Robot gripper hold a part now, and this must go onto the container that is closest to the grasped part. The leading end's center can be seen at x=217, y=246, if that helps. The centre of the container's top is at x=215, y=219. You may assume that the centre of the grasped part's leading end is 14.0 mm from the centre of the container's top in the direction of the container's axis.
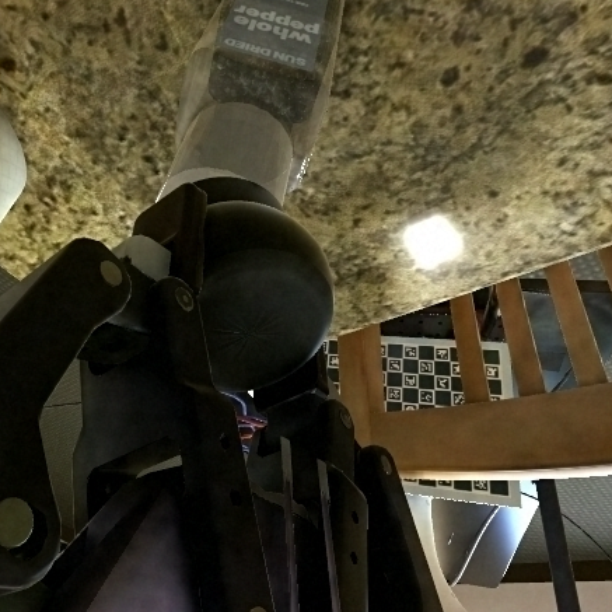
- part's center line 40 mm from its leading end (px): x=247, y=325
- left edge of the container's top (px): x=155, y=199
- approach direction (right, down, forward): [0.20, -0.71, 0.67]
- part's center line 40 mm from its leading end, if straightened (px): x=184, y=346
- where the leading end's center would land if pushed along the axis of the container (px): x=226, y=218
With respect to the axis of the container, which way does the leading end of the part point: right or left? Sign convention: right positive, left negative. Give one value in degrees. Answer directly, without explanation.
-20
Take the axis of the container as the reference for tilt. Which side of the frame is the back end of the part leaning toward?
Right
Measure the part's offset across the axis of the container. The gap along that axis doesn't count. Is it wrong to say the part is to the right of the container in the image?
No
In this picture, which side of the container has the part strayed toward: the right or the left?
It has strayed toward the right.
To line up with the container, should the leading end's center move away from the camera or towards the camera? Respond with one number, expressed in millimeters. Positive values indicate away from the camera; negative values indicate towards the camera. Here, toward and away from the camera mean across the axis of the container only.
2
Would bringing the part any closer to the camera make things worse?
Yes
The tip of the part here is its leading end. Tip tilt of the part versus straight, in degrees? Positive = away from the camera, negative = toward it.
+18°
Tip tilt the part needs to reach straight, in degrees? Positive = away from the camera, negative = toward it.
-18°
